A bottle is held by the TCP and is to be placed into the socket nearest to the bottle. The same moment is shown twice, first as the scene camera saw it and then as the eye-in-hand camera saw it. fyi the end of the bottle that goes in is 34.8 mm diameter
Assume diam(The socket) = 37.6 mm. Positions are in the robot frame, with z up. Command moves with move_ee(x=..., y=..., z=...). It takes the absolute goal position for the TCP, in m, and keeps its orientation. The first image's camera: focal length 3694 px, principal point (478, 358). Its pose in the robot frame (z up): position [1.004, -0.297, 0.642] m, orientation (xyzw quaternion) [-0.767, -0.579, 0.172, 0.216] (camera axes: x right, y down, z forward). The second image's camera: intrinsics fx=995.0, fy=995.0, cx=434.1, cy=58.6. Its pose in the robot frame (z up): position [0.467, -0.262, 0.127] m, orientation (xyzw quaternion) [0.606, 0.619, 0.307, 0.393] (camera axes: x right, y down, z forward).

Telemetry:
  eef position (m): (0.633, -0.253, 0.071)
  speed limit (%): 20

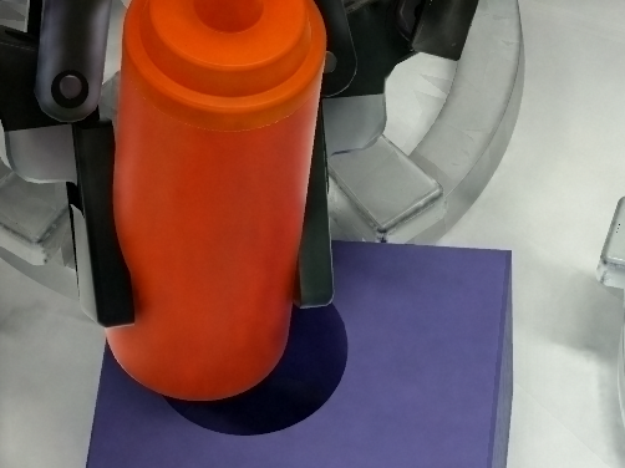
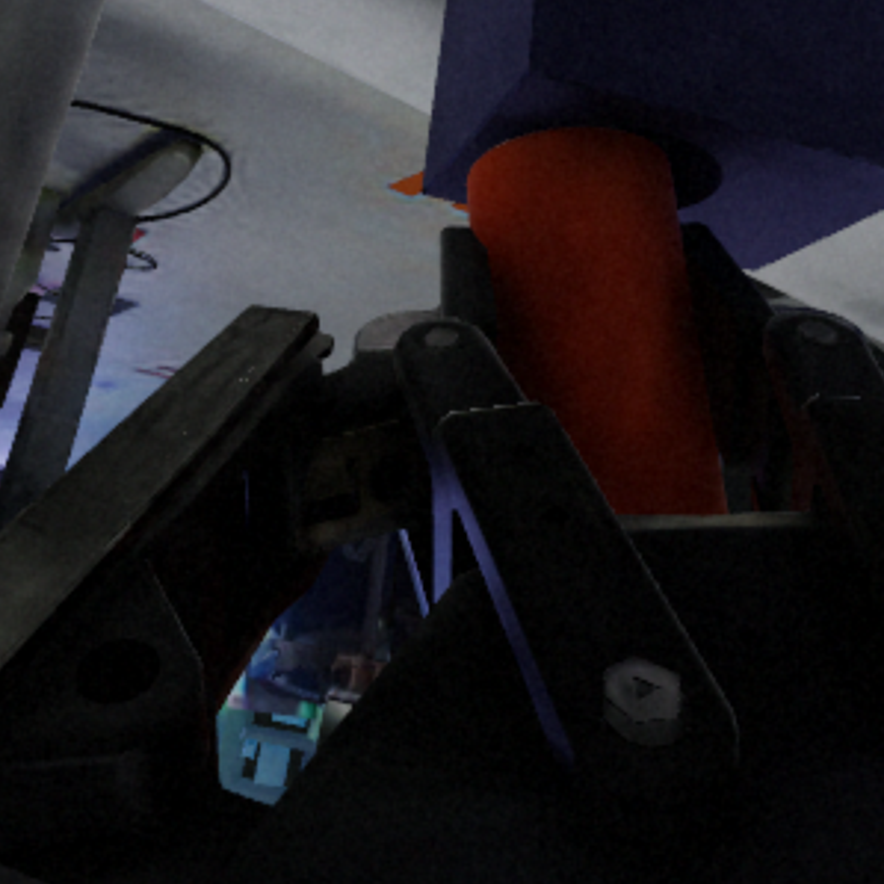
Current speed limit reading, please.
20%
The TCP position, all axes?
(0.633, -0.253, 0.071)
